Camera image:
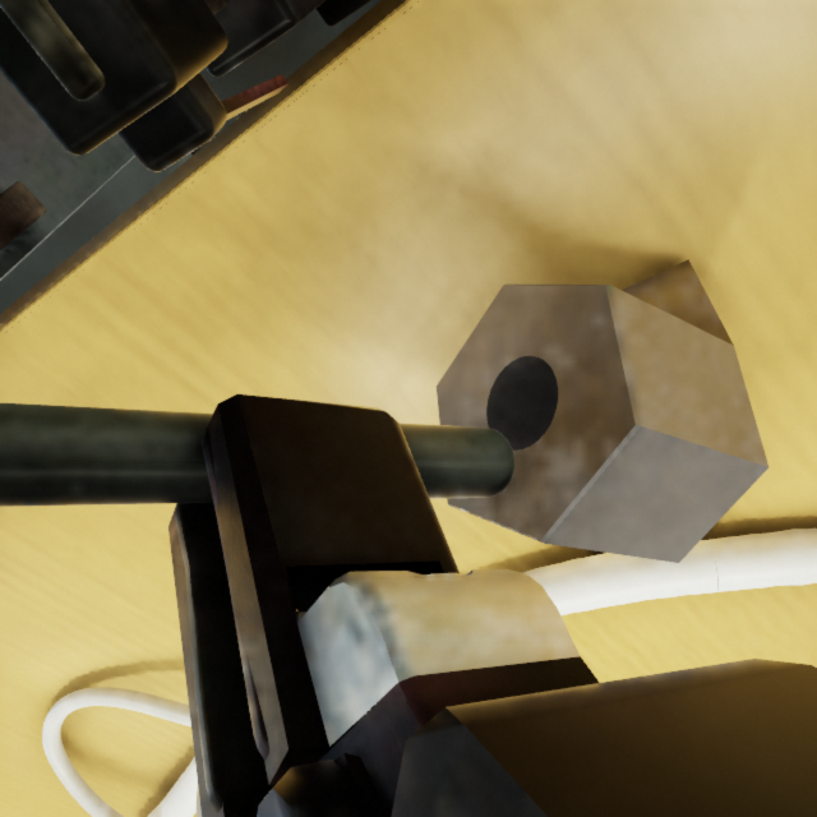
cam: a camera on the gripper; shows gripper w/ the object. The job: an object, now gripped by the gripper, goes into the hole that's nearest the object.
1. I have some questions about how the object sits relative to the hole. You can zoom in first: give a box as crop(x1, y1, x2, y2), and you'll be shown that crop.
crop(310, 230, 690, 610)
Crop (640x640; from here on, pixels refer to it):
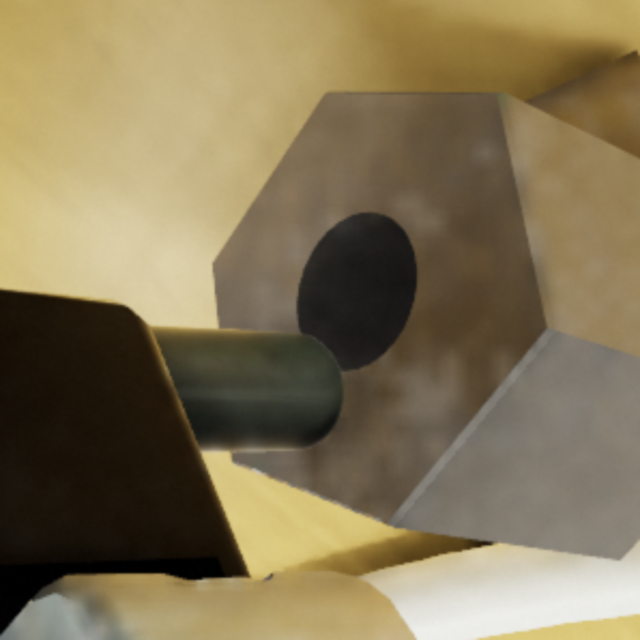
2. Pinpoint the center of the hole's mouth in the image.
[354, 290]
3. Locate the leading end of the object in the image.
[319, 391]
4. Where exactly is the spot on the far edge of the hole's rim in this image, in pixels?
[300, 279]
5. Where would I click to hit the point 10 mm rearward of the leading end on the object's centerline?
[226, 390]
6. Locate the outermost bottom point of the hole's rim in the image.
[333, 369]
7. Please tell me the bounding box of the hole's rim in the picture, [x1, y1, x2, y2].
[297, 212, 416, 370]
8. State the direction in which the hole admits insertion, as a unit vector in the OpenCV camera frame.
[0.78, 0.21, 0.59]
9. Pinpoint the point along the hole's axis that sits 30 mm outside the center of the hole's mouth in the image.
[78, 207]
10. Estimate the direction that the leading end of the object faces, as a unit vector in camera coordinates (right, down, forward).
[0.83, 0.05, 0.56]
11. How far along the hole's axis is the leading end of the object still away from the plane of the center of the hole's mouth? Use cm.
0.35 cm
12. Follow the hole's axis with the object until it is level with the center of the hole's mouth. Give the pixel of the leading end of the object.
[347, 398]
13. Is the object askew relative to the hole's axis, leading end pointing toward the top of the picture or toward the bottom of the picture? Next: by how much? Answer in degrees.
9° up
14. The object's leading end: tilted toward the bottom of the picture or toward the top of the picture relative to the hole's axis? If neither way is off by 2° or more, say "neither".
up
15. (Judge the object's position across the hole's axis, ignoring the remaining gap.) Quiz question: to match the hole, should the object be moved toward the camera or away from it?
Away from it
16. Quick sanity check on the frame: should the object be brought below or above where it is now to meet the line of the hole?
Above
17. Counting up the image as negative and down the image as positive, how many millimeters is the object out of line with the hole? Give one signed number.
+9.4 mm
